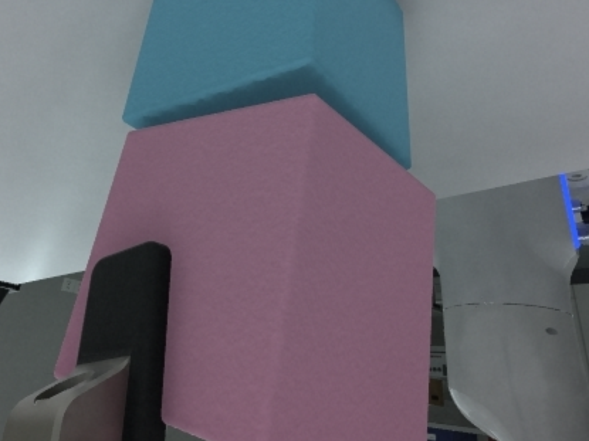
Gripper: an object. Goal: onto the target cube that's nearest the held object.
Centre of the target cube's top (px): (270, 146)
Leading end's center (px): (282, 161)
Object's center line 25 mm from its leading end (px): (266, 254)
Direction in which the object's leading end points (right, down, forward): [0.18, -0.90, 0.39]
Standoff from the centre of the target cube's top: 6 mm
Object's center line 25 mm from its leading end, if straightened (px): (274, 253)
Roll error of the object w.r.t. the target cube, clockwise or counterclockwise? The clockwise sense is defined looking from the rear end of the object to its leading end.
Counterclockwise
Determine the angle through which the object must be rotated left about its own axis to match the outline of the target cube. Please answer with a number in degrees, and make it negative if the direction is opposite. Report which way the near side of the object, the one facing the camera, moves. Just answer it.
-4
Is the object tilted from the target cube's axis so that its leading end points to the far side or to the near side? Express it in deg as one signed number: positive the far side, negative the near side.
-5
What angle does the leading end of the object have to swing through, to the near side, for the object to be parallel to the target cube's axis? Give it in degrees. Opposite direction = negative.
-5
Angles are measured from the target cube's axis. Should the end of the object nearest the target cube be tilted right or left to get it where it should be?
left
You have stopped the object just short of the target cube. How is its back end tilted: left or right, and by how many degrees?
Left, 5°
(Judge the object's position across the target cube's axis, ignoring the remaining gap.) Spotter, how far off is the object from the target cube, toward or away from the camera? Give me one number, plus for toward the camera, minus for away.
+3 mm
